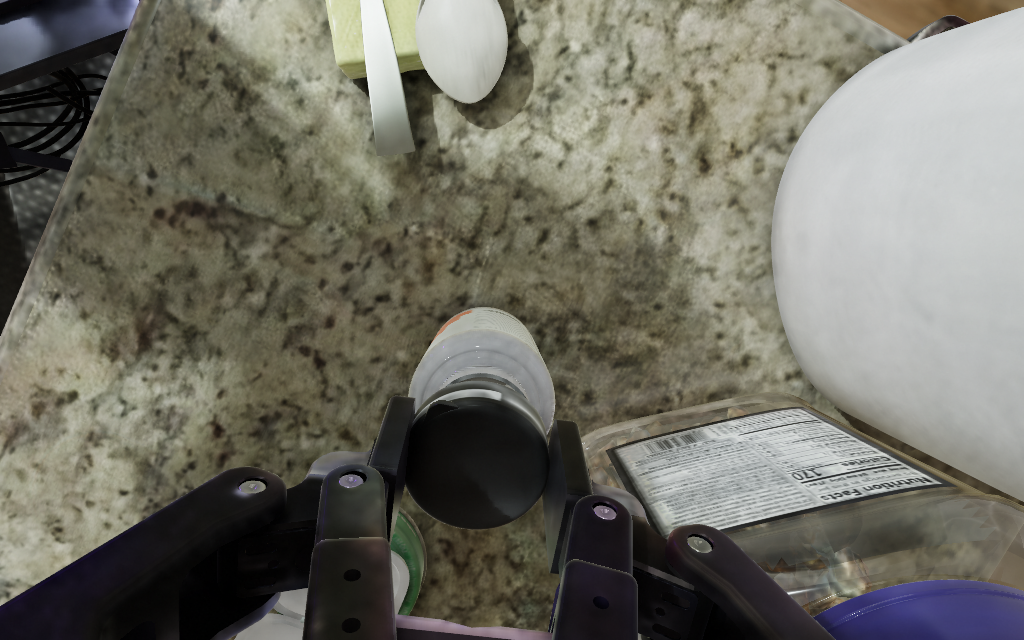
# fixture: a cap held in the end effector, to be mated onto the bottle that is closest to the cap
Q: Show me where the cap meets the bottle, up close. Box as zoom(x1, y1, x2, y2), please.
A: zoom(380, 310, 580, 510)
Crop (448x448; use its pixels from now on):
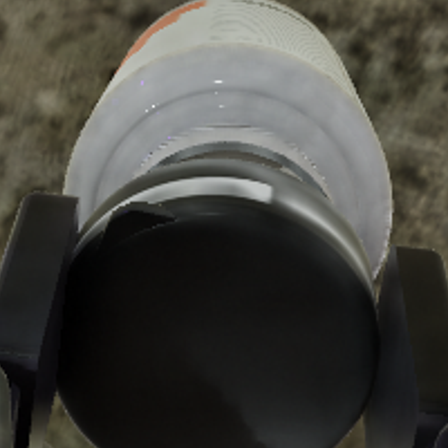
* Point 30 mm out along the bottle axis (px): (221, 342)
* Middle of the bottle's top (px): (225, 257)
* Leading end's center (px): (219, 296)

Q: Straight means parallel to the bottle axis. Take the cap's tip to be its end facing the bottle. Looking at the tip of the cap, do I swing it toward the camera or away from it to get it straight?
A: Away

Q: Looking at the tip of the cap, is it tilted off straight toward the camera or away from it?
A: Toward

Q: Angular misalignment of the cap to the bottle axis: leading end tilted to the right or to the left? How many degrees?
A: Right, 2 degrees
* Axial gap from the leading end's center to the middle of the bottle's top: 5.3 mm
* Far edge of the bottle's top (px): (219, 372)

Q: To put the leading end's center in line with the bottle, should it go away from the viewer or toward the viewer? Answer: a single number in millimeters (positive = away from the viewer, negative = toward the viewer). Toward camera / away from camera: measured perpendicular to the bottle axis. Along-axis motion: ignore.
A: -3.5

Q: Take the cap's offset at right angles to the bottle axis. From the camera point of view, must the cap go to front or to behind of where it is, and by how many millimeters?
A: To front, 3.5 mm
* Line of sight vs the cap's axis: 32 degrees
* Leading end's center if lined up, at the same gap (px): (225, 270)
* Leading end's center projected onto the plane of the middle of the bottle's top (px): (220, 283)
